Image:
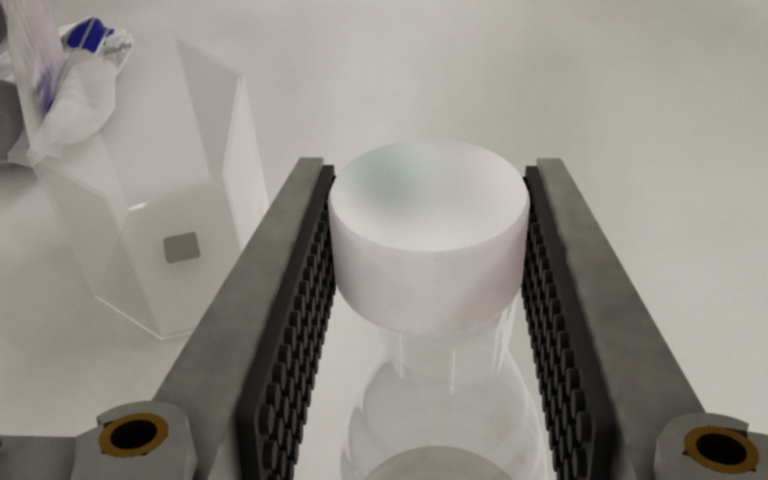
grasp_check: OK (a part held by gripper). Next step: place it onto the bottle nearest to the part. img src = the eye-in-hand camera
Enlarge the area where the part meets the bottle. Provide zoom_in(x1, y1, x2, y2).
zoom_in(230, 60, 650, 480)
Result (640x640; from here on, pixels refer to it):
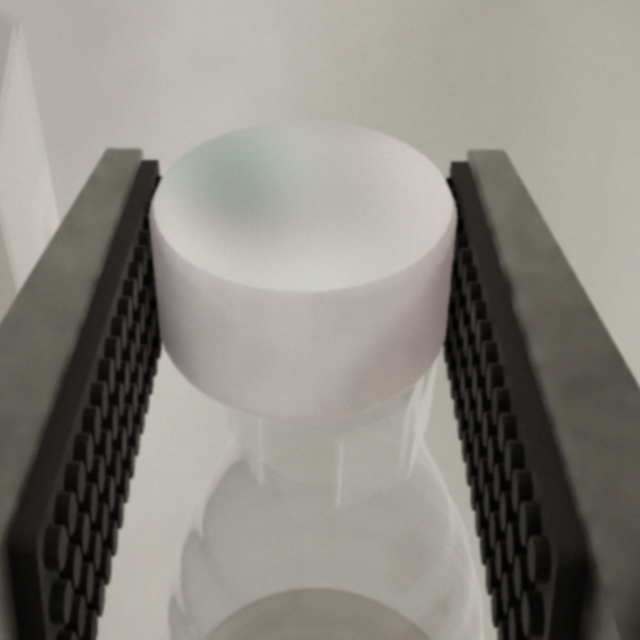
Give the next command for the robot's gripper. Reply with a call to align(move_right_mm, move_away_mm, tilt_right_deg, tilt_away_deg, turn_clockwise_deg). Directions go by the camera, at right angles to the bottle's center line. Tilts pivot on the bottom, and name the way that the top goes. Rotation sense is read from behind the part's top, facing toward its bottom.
align(3.6, 8.3, 1, -10, 0)
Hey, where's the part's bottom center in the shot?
(301, 328)
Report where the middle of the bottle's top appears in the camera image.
(330, 356)
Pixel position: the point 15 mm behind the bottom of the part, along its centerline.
(302, 224)
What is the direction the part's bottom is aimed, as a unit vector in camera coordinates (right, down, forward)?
[0.03, 0.79, 0.62]
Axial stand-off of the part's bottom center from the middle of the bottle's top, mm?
15.9 mm
